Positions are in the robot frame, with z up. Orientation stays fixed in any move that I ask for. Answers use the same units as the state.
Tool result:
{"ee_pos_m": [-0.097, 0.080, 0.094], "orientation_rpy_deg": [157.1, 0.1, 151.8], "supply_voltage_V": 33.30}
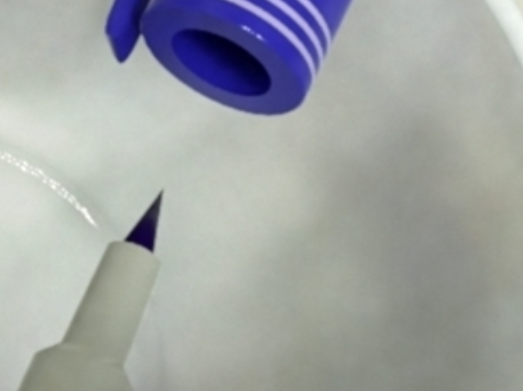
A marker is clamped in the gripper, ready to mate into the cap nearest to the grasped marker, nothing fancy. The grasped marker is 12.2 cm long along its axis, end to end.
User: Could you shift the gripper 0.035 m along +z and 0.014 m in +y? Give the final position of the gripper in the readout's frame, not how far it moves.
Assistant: [-0.097, 0.094, 0.129]
